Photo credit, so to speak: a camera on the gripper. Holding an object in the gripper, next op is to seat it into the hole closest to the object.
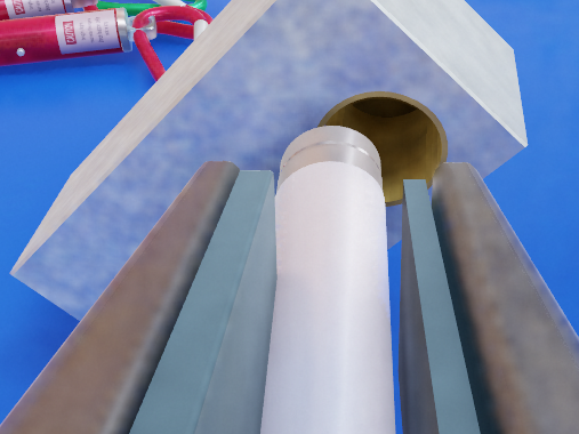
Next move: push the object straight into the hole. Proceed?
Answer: No. Swing the object's rear end 4° left and 3° towards the camera, pivoting on its leading end. Move the object 5.8 mm right and 3.8 mm away from the camera. Then slide it straight in.
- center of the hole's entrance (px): [379, 151]
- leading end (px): [330, 160]
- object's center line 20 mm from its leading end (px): [322, 274]
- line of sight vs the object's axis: 36°
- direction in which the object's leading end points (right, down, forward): [0.05, -0.64, 0.77]
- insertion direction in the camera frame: [0.12, -0.59, 0.80]
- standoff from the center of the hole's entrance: 9.8 mm
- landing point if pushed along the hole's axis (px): [338, 120]
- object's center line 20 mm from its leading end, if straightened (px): [310, 266]
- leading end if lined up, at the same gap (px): [374, 193]
